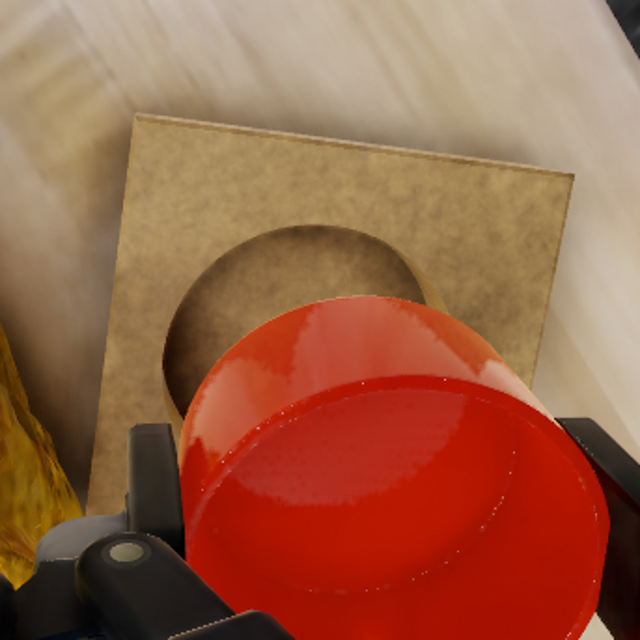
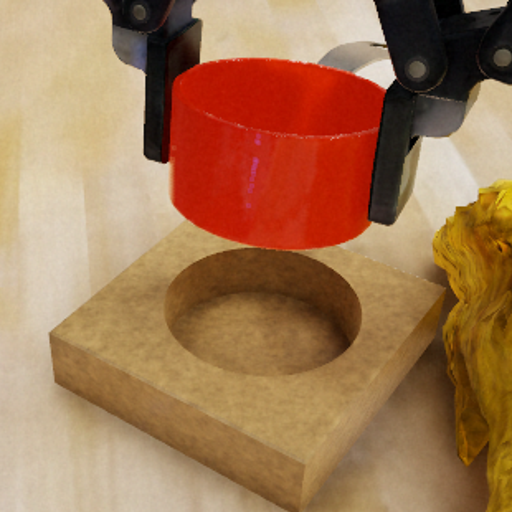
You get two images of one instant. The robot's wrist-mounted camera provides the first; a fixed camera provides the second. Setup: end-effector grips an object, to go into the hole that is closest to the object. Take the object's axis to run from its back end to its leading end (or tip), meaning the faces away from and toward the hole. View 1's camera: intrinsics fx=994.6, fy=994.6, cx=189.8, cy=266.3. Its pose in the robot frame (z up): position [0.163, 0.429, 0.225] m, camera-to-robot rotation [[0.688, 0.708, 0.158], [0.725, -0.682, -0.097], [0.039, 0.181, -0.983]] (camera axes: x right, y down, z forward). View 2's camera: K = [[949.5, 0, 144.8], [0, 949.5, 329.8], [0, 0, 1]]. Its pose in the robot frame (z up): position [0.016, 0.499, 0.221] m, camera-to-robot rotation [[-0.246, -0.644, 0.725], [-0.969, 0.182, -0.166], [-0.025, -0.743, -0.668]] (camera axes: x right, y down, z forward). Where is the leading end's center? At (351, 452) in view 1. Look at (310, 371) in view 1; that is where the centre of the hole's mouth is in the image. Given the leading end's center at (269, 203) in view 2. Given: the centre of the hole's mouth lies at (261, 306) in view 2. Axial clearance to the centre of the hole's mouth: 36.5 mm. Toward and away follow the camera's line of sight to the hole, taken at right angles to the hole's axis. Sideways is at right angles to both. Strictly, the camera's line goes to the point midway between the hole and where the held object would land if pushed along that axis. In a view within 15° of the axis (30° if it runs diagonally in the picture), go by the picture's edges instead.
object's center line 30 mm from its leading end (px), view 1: (388, 560)
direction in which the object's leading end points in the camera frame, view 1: [-0.03, -0.35, 0.94]
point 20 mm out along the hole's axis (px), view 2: (265, 256)
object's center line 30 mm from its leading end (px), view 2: (285, 104)
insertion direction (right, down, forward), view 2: [0.02, 0.74, 0.67]
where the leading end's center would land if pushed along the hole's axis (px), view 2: (262, 298)
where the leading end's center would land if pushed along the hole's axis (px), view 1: (316, 389)
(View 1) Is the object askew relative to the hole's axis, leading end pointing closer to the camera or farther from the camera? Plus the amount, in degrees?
closer, 8°
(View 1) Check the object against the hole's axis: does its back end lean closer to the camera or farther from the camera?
farther
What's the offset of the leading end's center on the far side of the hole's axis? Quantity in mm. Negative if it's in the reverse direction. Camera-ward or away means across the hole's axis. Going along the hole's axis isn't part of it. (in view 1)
4
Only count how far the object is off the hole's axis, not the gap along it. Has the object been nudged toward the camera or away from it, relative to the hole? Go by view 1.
Away from it
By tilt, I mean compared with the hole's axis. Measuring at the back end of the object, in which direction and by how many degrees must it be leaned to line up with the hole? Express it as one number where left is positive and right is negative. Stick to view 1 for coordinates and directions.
-5°
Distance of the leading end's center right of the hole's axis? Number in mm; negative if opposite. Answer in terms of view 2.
0
